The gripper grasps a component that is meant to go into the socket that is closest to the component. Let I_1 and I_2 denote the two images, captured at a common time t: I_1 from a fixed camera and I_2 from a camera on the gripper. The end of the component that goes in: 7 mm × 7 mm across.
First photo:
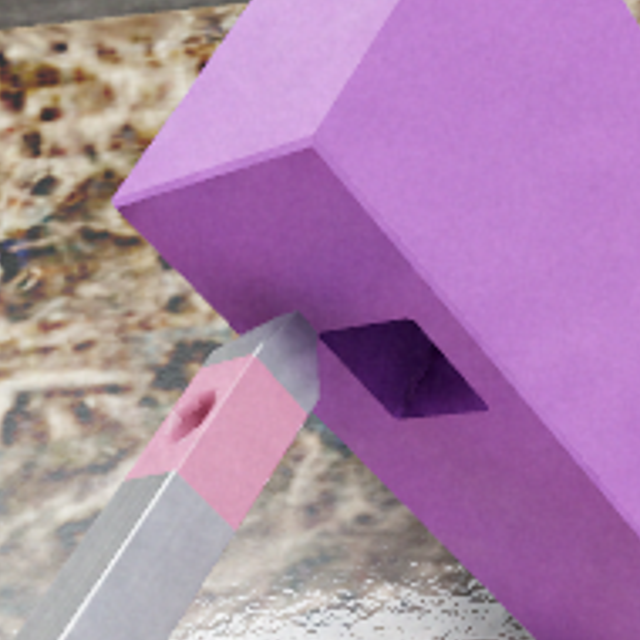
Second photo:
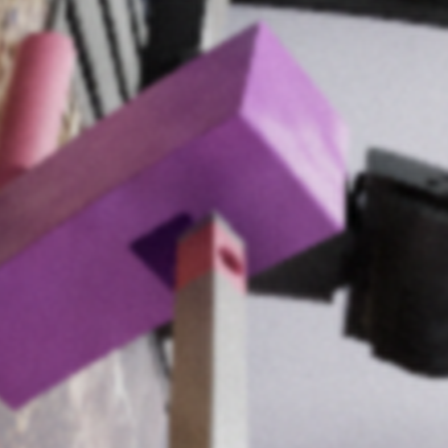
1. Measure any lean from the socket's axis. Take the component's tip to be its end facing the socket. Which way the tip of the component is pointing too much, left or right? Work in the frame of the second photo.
It points too much to the left.
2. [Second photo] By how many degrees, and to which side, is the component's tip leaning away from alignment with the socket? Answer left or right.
5 degrees, left
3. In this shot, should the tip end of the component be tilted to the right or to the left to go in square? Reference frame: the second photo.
It should be tilted to the right.
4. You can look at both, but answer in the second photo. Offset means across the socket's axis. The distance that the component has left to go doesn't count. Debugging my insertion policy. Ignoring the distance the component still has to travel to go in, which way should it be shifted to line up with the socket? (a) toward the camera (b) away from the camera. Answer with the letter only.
b
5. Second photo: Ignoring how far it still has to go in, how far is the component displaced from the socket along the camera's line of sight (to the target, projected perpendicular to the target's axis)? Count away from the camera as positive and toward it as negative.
-9 mm
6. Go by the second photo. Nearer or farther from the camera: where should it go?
farther
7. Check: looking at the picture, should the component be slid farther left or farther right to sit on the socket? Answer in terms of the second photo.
Farther left
